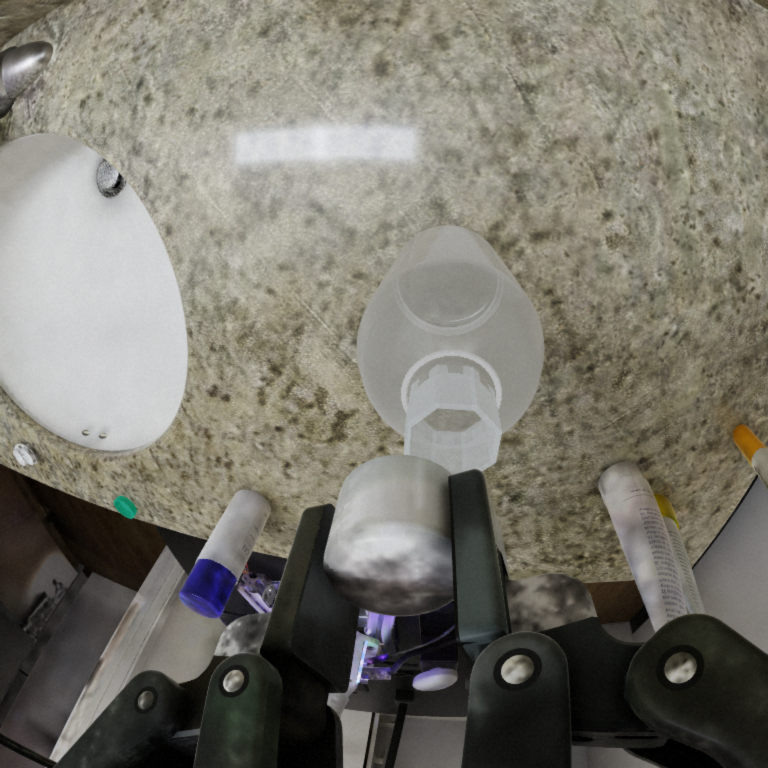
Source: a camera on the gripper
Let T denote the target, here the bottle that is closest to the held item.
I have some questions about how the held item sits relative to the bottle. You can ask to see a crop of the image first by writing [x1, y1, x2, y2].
[210, 310, 520, 620]
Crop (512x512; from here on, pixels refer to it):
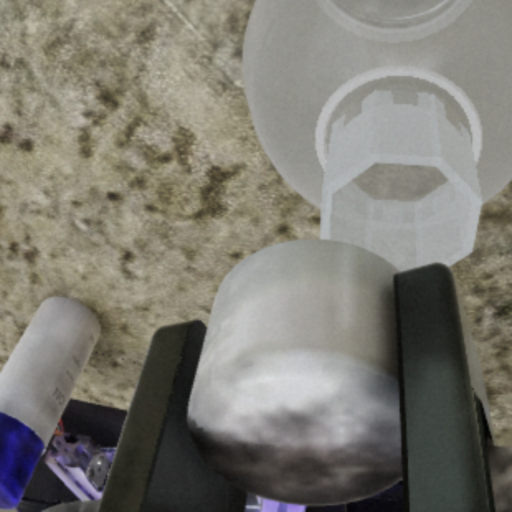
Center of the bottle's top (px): (399, 223)
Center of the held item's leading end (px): (316, 322)
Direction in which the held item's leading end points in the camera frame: [0.07, -0.43, 0.90]
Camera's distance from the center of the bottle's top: 9.1 cm
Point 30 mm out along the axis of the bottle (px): (399, 400)
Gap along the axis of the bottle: 8.6 mm
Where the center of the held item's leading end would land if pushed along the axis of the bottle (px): (321, 280)

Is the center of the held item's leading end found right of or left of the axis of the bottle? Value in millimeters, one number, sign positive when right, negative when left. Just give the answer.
-10.5

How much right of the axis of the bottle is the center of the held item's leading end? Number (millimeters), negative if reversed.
-10.5

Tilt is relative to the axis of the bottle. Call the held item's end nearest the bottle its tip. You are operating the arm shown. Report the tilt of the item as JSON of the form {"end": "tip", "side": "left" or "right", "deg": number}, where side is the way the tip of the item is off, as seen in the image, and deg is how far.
{"end": "tip", "side": "left", "deg": 3}

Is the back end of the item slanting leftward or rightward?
It slants rightward.

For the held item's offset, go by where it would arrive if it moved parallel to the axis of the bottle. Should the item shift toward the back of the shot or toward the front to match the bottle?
Toward the front

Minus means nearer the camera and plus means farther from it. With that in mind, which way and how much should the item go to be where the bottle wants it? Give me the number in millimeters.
-11.6 mm

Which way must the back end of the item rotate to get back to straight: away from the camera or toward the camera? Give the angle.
Away from the camera, 4°

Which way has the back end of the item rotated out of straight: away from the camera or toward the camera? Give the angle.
Toward the camera, 4°
